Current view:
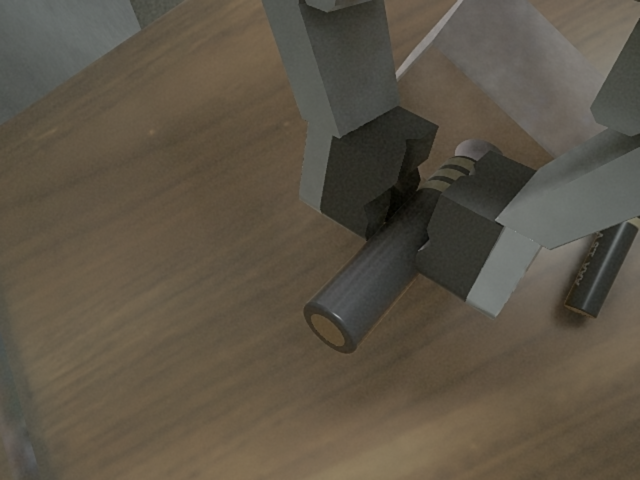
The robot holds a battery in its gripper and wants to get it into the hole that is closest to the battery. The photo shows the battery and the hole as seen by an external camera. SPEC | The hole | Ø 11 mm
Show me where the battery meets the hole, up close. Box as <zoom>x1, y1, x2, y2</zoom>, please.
<zoom>290, 10, 640, 360</zoom>
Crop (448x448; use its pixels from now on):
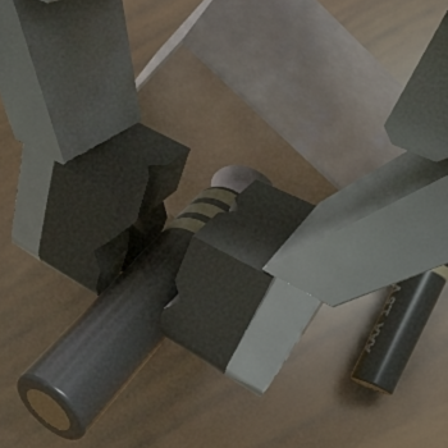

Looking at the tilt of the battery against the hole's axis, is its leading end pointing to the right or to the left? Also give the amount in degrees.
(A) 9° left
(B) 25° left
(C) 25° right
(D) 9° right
D

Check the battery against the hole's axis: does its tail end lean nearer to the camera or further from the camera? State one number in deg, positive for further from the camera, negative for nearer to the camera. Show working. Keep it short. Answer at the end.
If it were straight, the battery would be seen about 48° from end-on
It's seen about 42° from end-on
Its tail end leans 48 - 42 = 6° nearer to the camera, so its leading end points further from the camera
Final answer: -6

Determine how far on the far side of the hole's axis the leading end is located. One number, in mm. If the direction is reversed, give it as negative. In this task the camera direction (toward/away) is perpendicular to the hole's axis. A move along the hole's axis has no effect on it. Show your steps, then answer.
Leading end at (228, 211), hole at (243, 191)
Gap along the axis ≈ 8.6 mm
Pushed straight in, it lands at (249, 175)
Its miss has a component of 17.9 px nearer to the camera
Scale that way ≈ 4.56 px/mm
Offset = 17.9 / 4.56 = 3.9 mm
Final answer: -3.9
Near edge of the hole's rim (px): (255, 169)
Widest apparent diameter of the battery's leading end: 67 px
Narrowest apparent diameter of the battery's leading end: 51 px
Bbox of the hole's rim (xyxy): [210, 165, 276, 216]
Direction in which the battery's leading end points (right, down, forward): [0.63, -0.59, 0.50]
